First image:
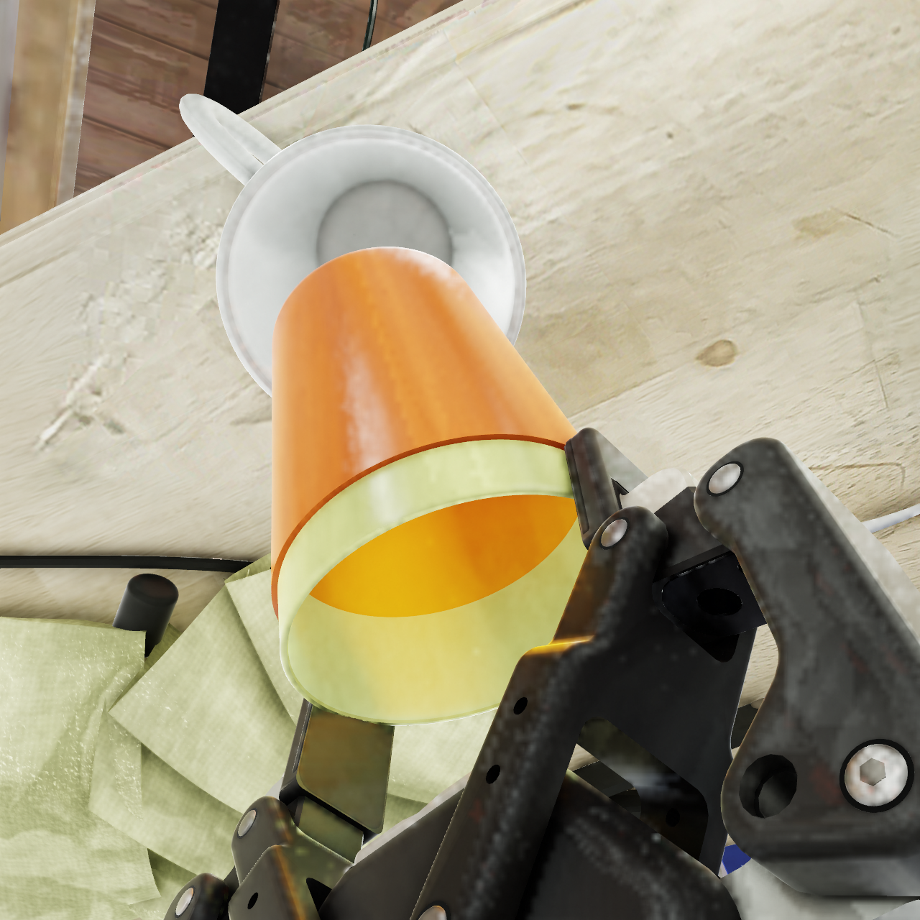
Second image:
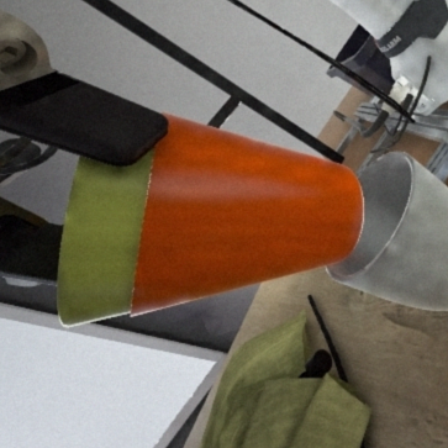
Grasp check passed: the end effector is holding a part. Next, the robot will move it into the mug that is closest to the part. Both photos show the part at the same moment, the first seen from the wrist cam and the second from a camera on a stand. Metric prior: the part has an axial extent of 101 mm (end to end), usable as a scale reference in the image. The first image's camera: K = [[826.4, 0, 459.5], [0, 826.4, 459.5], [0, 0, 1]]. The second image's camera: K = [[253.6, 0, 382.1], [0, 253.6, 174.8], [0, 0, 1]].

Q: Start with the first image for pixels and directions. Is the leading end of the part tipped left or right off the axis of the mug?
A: left

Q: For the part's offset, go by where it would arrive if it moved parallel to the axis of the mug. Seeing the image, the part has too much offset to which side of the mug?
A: The right

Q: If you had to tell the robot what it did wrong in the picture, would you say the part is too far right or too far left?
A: I'd say it's too far right.

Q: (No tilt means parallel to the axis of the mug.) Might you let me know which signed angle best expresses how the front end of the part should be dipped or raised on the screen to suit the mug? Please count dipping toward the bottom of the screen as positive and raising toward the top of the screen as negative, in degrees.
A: +23°

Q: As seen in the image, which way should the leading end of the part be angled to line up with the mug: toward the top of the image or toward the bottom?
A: bottom

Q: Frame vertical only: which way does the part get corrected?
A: Toward the top

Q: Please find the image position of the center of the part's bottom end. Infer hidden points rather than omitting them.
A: (377, 336)

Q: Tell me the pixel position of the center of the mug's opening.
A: (372, 291)

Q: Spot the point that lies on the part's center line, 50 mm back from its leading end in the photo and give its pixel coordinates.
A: (416, 454)

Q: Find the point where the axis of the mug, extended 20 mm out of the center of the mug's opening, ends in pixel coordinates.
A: (369, 303)

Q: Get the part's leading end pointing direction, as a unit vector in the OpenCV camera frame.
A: [-0.26, -0.68, 0.69]

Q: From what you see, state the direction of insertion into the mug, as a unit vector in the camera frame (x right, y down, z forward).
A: [-0.05, -0.35, 0.93]

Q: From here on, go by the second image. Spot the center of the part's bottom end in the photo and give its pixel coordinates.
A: (336, 212)

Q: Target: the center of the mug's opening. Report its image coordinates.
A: (363, 209)

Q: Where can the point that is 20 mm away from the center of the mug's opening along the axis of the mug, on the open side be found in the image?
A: (339, 195)

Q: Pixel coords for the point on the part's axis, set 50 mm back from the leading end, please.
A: (248, 210)

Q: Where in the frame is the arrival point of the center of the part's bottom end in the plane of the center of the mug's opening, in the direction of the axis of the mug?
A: (357, 223)

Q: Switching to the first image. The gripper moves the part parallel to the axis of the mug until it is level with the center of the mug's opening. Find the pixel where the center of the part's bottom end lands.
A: (379, 324)

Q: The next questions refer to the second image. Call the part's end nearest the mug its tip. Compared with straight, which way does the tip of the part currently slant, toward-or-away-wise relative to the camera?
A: Away from the camera

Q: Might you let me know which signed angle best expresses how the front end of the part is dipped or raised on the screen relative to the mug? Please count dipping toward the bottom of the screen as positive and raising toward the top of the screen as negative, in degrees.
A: -23°
